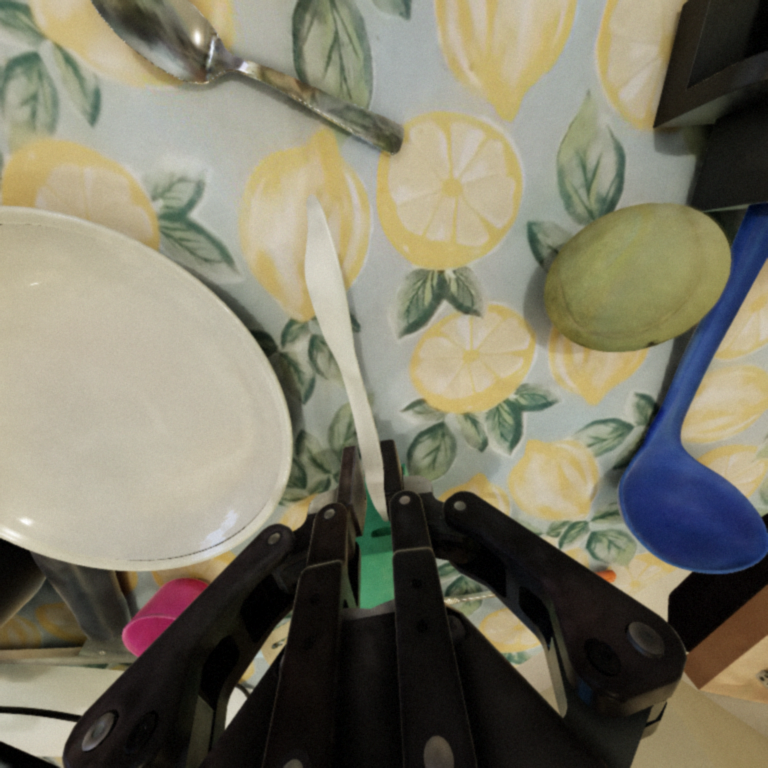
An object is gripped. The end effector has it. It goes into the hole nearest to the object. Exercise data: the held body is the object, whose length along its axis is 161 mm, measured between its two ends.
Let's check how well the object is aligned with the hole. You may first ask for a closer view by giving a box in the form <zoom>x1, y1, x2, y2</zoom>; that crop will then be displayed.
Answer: <zoom>310, 440, 420, 550</zoom>
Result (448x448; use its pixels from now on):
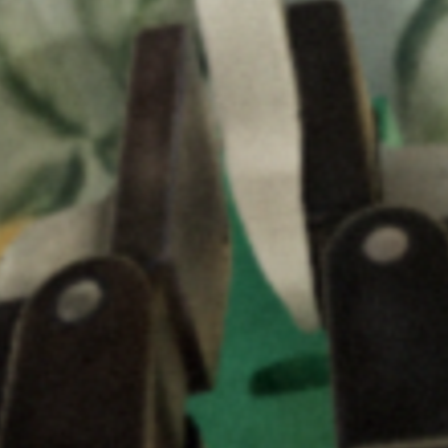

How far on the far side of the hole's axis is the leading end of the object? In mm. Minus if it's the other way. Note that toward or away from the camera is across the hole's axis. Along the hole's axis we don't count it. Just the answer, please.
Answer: 4.9

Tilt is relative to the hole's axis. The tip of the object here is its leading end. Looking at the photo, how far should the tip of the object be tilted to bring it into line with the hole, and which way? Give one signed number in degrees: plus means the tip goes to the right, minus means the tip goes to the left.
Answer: 7°

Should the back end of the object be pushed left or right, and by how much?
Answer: Left, 7°
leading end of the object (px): (312, 324)
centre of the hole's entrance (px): (300, 372)
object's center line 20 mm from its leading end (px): (284, 209)
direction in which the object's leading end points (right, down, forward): [0.19, 0.93, 0.32]
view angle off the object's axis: 46 degrees
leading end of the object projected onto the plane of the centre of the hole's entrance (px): (316, 333)
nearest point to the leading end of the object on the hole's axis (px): (296, 364)
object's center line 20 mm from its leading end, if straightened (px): (268, 216)
